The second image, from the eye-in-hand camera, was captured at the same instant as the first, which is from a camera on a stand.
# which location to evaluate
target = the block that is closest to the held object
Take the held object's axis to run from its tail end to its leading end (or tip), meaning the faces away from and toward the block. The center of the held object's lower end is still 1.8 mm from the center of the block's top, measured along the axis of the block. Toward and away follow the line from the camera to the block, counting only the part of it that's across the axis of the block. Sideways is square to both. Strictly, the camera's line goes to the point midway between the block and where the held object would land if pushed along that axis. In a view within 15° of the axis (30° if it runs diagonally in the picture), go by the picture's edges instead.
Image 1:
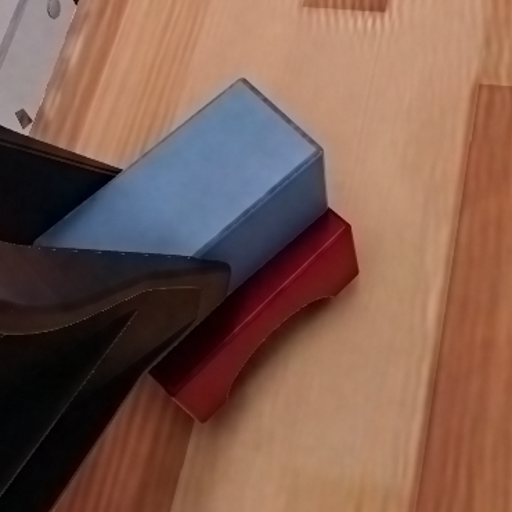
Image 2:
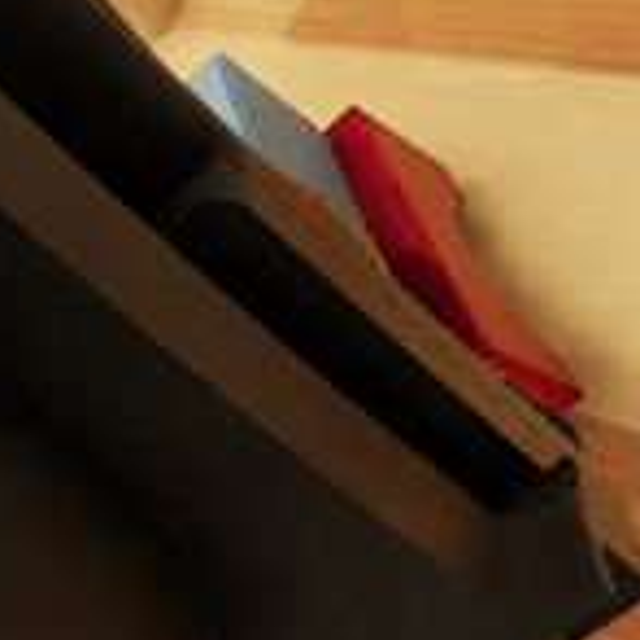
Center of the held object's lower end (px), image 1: (203, 249)
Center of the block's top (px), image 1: (224, 270)
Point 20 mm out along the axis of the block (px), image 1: (203, 233)
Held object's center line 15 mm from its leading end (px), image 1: (190, 222)
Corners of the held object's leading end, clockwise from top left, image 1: (73, 291), (257, 140), (330, 208), (143, 371)
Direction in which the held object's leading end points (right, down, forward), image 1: [0.07, 0.36, 0.93]
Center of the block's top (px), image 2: (349, 270)
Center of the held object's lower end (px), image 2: (312, 294)
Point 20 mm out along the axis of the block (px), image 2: (263, 225)
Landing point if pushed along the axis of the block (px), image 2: (319, 298)
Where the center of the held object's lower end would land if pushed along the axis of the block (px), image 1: (205, 253)
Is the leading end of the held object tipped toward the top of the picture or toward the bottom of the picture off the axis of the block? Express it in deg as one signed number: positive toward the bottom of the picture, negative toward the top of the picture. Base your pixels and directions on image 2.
4
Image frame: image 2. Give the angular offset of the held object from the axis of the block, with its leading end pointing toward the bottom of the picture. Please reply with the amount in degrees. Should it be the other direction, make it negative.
4
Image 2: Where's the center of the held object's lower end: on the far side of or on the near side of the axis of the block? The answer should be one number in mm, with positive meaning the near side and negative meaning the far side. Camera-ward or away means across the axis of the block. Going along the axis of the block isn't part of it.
-3
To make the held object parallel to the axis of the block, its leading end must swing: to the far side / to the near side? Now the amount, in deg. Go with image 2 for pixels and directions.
0 degrees
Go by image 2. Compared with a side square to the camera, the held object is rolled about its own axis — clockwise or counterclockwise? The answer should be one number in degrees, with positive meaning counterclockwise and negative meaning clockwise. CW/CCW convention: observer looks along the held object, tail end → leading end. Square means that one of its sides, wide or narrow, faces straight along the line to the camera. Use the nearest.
-28
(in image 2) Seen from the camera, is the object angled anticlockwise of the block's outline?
No
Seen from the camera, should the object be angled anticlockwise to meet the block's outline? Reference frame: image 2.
Yes
